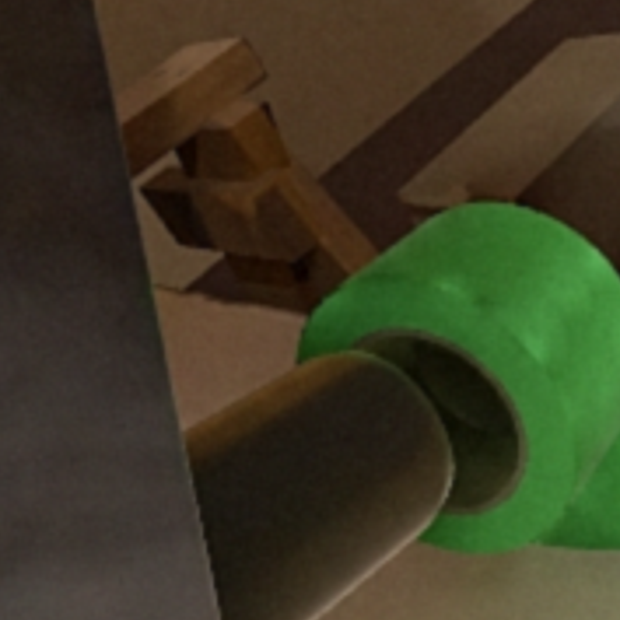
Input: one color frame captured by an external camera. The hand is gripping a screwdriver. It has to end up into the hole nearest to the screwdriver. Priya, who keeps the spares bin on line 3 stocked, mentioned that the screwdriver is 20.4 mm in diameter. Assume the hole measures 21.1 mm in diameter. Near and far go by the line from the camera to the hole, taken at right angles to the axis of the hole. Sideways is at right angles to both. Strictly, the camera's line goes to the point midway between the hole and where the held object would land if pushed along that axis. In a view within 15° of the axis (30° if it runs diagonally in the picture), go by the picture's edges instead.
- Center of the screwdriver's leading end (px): (392, 424)
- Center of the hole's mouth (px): (428, 424)
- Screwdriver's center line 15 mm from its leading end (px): (285, 499)
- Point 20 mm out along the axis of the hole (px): (317, 539)
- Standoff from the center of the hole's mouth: 3.2 mm
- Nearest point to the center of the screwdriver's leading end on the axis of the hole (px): (412, 440)
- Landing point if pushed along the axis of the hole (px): (408, 409)
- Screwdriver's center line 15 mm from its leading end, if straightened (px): (307, 509)
